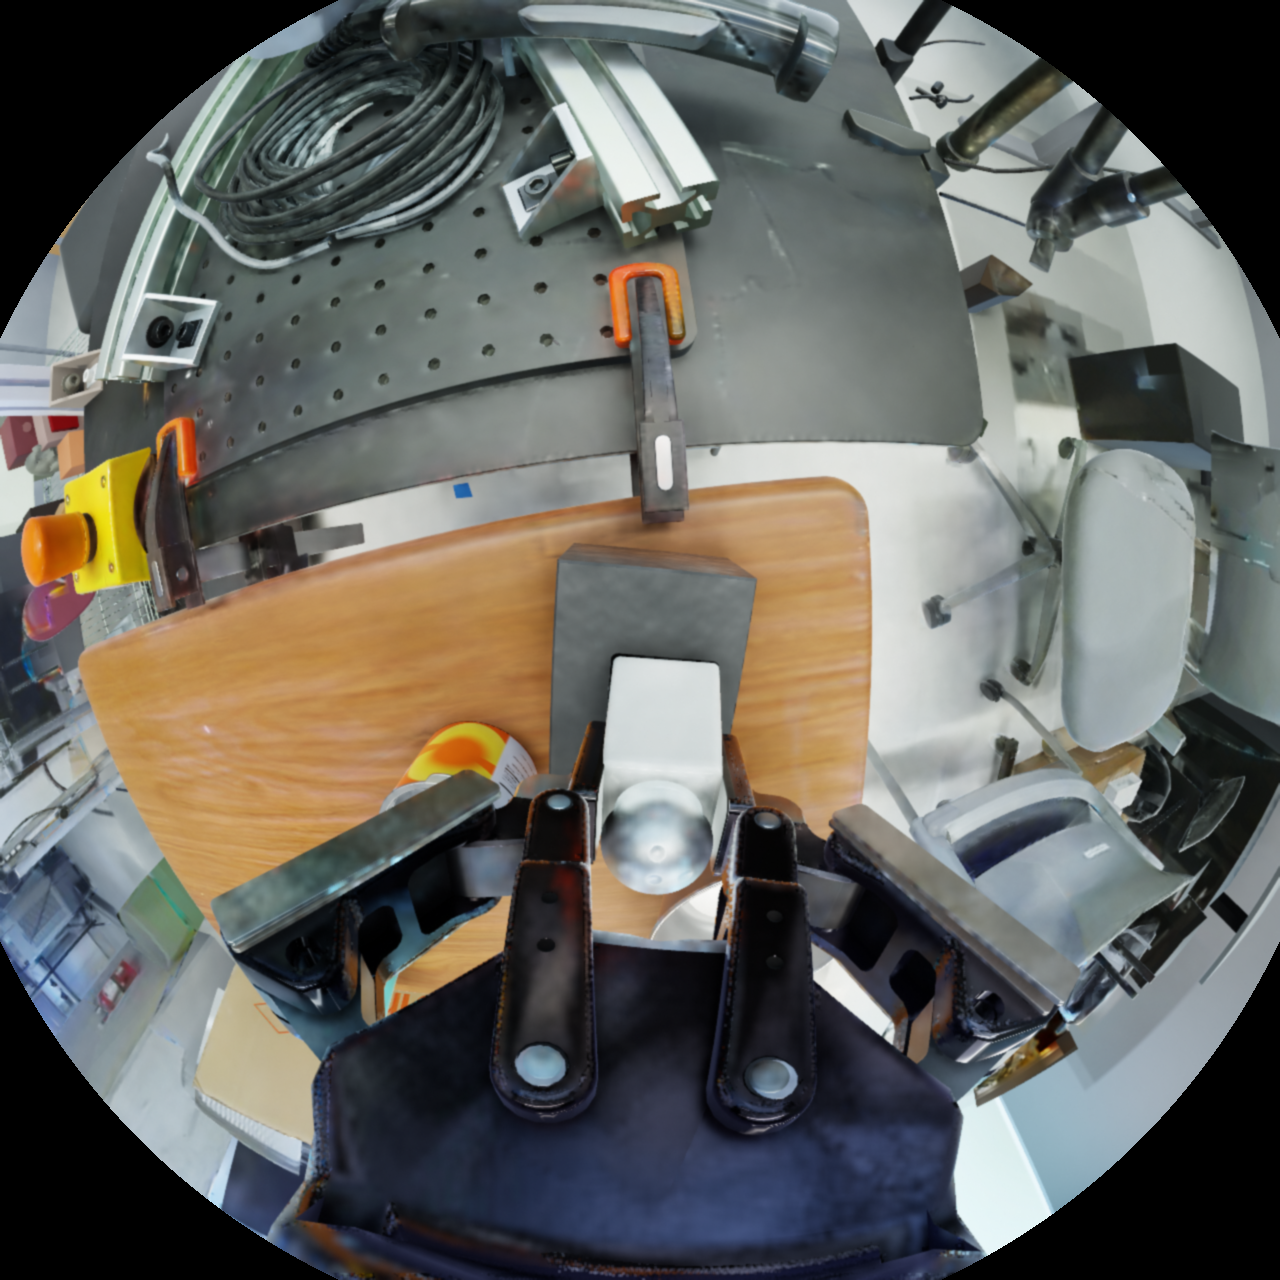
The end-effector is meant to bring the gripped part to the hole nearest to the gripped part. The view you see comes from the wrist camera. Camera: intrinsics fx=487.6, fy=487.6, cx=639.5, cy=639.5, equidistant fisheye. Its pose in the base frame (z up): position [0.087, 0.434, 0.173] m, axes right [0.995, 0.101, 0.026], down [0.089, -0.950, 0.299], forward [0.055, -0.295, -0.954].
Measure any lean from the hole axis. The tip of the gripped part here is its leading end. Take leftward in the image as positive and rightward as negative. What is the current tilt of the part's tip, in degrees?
-5.5°

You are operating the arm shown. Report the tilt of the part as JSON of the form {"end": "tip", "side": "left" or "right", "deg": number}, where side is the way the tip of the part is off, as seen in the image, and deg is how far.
{"end": "tip", "side": "right", "deg": 5.5}

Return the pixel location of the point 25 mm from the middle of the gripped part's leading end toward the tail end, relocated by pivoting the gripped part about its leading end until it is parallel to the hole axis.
[668, 740]

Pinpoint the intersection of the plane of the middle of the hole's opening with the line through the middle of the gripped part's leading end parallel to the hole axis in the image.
[662, 700]

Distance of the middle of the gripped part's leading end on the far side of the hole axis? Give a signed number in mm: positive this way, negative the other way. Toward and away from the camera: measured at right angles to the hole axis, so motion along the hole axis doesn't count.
-2.4

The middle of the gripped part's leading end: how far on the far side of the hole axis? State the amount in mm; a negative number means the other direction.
-2.4

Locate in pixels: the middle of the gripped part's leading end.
[663, 705]

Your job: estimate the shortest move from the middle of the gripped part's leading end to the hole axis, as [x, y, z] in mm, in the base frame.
[-0.4, -2.6, 0.0]

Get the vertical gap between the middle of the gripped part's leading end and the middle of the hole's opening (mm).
3.8 mm

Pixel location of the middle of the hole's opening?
[660, 707]

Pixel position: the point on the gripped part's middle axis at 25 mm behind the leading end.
[661, 744]

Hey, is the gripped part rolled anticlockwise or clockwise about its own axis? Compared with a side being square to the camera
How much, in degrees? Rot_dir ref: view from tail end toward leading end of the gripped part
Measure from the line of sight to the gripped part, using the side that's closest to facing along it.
clockwise, 2.1 deg

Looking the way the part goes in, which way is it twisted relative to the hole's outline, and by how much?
Counterclockwise, 2.5°

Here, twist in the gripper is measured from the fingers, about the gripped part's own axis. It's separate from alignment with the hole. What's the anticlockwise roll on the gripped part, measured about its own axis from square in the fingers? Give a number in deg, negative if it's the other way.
+1.7

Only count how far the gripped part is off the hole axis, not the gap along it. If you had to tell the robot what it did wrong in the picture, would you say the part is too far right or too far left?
I'd say it's too far right.

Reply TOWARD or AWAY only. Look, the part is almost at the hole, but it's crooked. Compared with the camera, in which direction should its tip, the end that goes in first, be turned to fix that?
AWAY

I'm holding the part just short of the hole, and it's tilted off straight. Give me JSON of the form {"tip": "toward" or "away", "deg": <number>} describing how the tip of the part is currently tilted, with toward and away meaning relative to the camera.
{"tip": "toward", "deg": 2.9}
